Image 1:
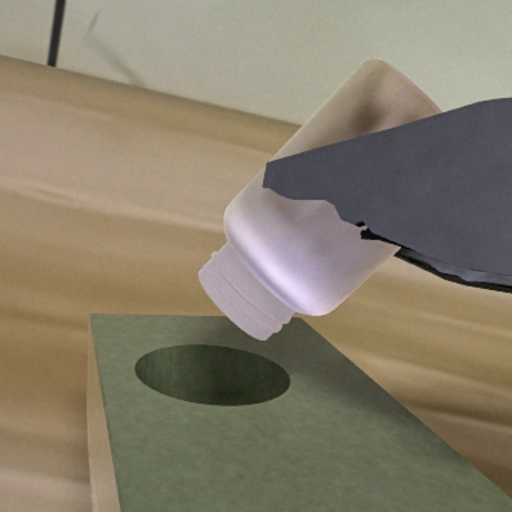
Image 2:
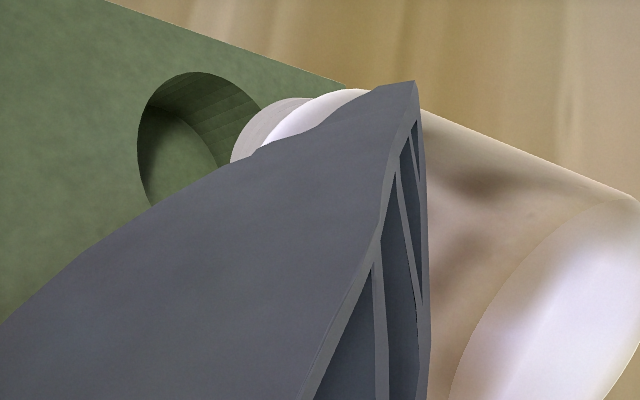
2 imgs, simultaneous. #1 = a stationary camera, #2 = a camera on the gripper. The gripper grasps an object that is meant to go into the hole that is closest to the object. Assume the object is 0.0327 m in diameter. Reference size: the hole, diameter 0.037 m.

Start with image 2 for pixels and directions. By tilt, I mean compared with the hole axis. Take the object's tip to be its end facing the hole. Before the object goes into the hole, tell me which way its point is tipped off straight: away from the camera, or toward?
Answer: Away
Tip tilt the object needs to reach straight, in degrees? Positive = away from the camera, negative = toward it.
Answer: -26.3°
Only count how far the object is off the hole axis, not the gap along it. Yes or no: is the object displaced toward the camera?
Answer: Yes
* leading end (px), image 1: (233, 304)
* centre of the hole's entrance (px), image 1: (213, 371)
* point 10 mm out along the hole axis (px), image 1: (217, 332)
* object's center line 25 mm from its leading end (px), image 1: (313, 226)
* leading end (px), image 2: (288, 161)
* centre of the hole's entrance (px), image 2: (222, 167)
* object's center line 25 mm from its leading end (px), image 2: (380, 222)
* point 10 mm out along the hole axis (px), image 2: (260, 154)
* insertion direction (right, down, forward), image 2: [-0.77, 0.21, 0.61]
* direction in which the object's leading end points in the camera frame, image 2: [-0.54, -0.39, 0.75]
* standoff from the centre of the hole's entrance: 17 mm
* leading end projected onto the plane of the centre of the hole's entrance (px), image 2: (221, 183)
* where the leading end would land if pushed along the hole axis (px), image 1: (226, 372)
